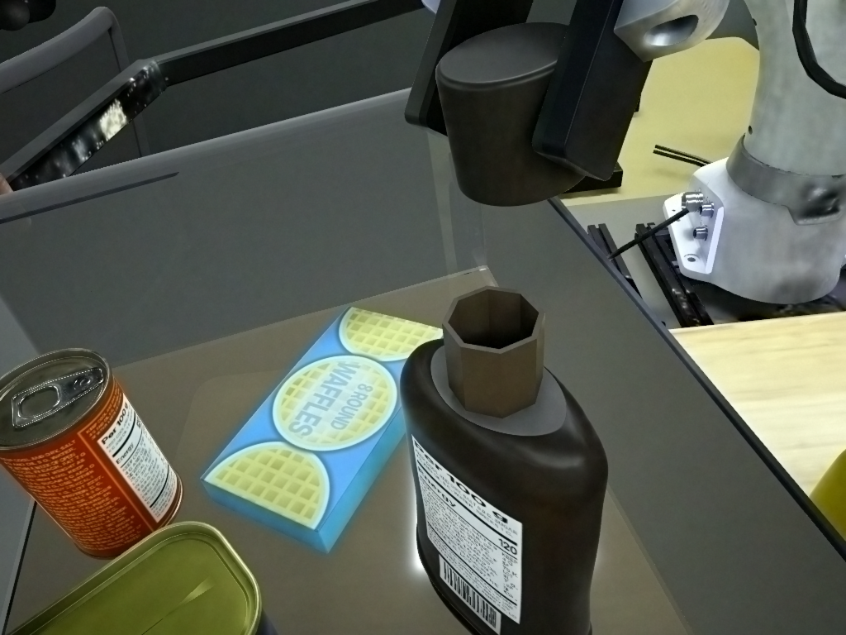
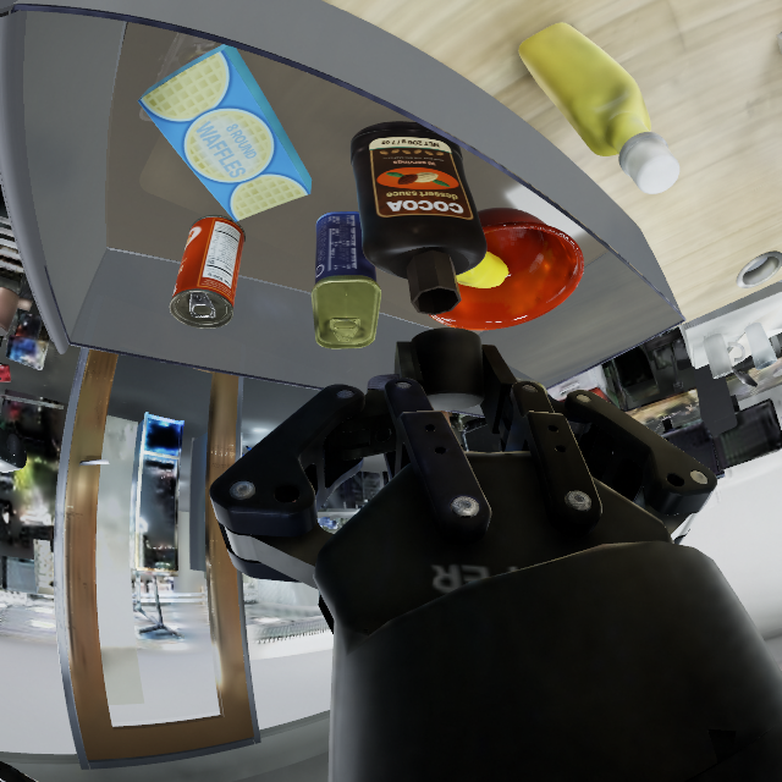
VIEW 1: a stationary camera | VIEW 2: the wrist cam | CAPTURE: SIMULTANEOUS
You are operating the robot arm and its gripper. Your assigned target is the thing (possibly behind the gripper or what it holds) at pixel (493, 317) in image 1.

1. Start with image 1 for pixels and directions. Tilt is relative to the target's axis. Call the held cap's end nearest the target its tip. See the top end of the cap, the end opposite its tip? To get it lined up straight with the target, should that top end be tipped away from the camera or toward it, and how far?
Away from the camera, 2 degrees.

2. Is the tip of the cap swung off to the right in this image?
Yes.

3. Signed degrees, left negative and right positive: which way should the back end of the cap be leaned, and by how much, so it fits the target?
+8°

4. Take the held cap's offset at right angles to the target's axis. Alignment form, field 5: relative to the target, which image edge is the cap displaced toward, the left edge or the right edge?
Right edge

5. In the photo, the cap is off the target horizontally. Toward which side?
The right side

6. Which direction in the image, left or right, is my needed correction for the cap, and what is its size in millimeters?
Left, 8 mm

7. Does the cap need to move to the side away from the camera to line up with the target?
No

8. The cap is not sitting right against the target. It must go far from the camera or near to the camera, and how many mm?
Near to the camera, by 14 mm.

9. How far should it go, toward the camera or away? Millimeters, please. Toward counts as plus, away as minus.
+14 mm
